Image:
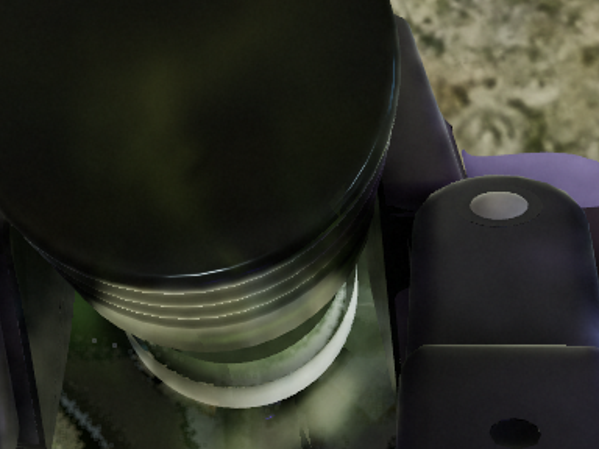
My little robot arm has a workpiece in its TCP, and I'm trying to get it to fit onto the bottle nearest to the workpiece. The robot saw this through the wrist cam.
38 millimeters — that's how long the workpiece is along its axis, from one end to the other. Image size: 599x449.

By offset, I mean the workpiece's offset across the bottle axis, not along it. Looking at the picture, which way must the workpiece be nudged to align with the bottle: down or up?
Up
